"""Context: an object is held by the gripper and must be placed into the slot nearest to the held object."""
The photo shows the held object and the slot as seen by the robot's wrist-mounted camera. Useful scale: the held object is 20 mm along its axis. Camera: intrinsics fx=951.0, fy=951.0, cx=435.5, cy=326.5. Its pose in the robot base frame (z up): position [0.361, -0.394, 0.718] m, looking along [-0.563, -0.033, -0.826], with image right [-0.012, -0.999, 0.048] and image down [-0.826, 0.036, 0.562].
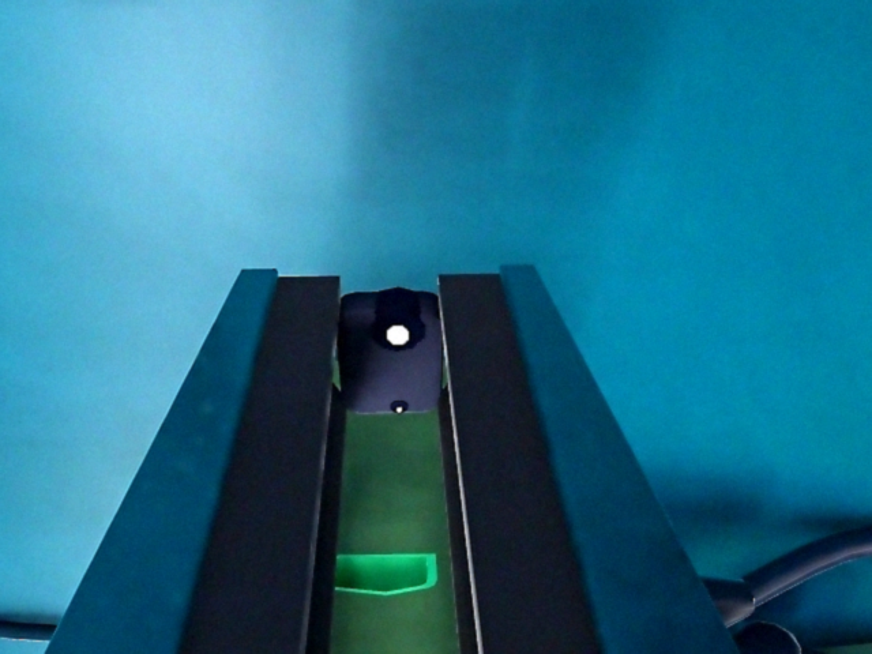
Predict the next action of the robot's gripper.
Swing the object's tail end 10° away from the viewer, pivoting on its leading end. Shift the object 2.0 mm to the left and 2.0 mm toward the viewer. Then push it straight in.

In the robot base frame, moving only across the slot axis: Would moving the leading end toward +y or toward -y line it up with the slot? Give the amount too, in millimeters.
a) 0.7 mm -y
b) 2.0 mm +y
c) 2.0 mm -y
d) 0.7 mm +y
b

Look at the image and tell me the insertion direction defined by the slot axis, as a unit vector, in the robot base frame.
[-1.00, 0.04, 0.00]

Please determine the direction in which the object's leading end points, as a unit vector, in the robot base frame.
[-0.98, 0.02, -0.18]

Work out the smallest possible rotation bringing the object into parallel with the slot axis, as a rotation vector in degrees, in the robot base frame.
[0, 10, -1]

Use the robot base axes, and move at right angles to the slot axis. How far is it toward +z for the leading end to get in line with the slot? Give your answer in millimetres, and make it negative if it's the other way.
2.0

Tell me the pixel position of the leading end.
[391, 405]

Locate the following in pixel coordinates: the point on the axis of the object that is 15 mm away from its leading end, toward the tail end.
[390, 324]

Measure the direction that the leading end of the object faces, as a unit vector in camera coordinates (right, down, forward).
[-0.02, 0.71, 0.70]

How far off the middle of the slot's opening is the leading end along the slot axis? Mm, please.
30.4 mm

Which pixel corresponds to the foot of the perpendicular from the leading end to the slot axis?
[376, 415]

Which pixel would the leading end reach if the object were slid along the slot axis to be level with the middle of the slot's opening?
[390, 564]
